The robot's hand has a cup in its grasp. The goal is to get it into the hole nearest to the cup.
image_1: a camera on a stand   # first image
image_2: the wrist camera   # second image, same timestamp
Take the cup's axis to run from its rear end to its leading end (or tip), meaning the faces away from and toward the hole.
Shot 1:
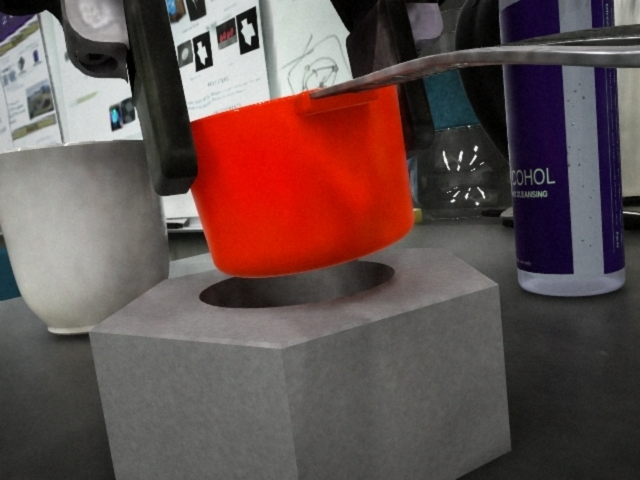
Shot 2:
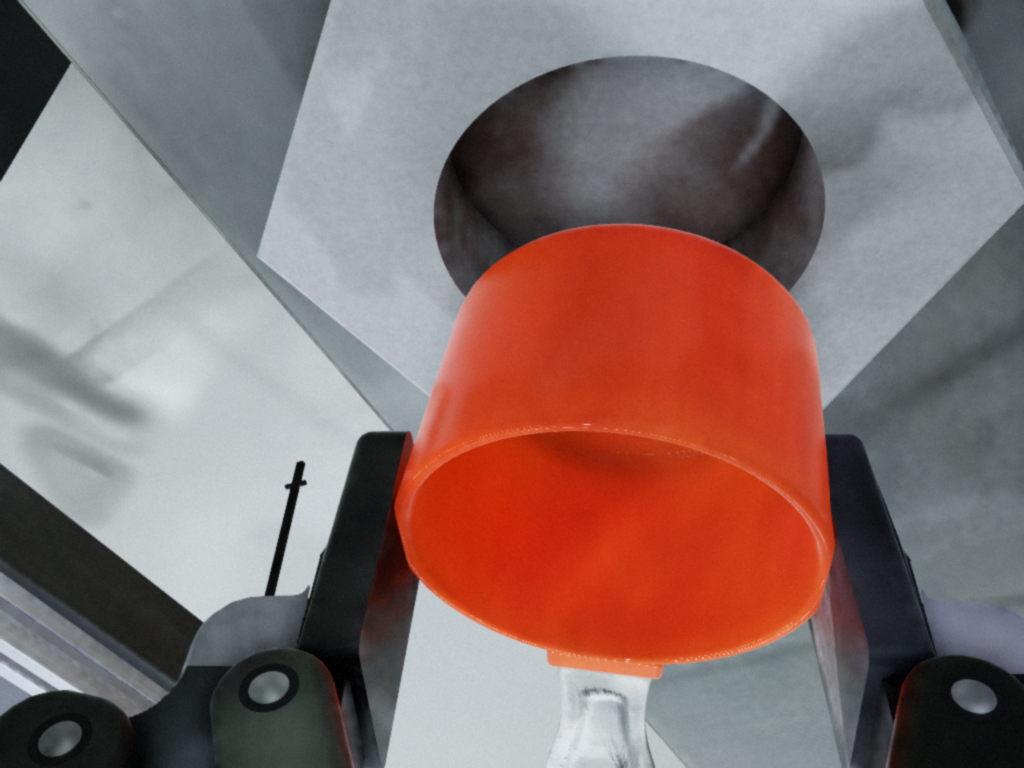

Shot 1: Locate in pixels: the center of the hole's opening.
x=297, y=280
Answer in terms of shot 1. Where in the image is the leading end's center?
x=316, y=248
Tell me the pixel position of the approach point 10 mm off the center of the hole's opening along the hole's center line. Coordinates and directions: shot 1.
x=293, y=245
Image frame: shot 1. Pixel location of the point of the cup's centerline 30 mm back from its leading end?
x=289, y=129
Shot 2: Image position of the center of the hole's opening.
x=626, y=228
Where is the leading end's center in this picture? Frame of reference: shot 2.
x=632, y=350
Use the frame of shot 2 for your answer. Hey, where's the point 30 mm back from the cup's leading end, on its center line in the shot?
x=611, y=526
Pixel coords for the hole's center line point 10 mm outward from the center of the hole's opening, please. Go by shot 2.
x=628, y=277
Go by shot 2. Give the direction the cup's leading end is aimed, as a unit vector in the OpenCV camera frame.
[0.16, -0.75, 0.64]
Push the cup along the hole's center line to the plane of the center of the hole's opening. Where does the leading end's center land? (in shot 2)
x=630, y=300
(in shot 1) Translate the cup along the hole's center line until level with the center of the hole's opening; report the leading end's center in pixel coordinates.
x=320, y=287
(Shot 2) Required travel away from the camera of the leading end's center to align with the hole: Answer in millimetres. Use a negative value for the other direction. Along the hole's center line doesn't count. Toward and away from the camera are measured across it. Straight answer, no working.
-14
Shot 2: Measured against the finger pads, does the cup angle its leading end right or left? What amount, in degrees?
Right, 7 deg
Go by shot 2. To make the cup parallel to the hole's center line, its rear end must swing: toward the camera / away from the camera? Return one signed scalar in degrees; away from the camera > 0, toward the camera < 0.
-1
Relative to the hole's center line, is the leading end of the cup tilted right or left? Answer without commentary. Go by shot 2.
Right
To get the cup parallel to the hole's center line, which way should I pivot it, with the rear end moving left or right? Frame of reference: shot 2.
Right
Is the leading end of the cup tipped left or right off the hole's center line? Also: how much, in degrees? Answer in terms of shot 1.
Right, 6 deg
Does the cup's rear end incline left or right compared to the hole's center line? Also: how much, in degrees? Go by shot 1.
Left, 6 deg
